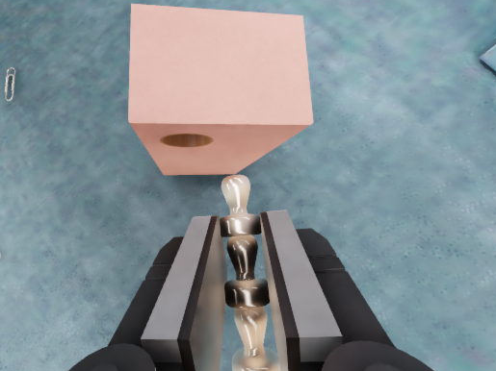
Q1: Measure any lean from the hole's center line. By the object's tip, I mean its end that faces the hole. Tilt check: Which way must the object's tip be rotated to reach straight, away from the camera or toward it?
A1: The tip must be rotated 6.3° toward the camera.

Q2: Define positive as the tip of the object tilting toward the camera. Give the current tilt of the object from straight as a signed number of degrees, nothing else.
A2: -6.3

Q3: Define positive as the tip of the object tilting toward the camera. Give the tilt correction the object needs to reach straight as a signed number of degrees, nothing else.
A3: 6.3

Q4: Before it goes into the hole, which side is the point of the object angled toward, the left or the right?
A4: It's angled toward the left.

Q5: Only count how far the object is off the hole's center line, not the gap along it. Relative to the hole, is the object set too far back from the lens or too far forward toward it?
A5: Too far forward toward the lens, 6 mm.

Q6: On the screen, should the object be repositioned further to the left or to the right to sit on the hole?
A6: It should be repositioned further to the left.

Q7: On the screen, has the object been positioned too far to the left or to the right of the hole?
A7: It has been positioned too far to the right.

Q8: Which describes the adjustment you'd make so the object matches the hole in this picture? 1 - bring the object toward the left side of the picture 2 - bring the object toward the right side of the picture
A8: 1
